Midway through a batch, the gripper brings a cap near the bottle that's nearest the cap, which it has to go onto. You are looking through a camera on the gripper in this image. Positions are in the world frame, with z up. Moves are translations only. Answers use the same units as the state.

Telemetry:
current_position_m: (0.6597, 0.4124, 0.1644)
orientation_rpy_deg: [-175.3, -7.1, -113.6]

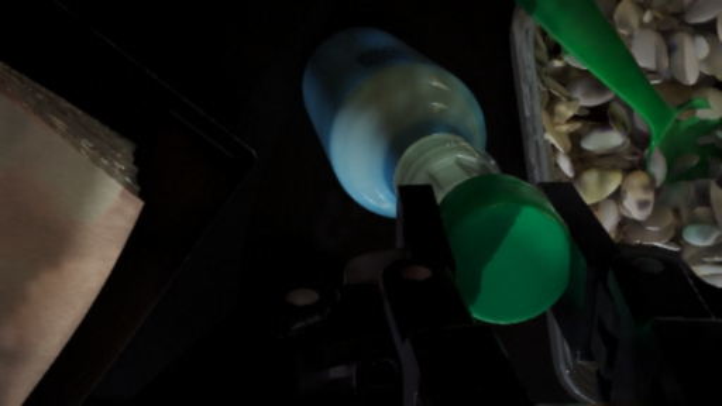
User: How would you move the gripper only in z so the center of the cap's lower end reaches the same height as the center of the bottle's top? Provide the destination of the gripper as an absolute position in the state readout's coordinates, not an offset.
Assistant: (0.6597, 0.4124, 0.1518)
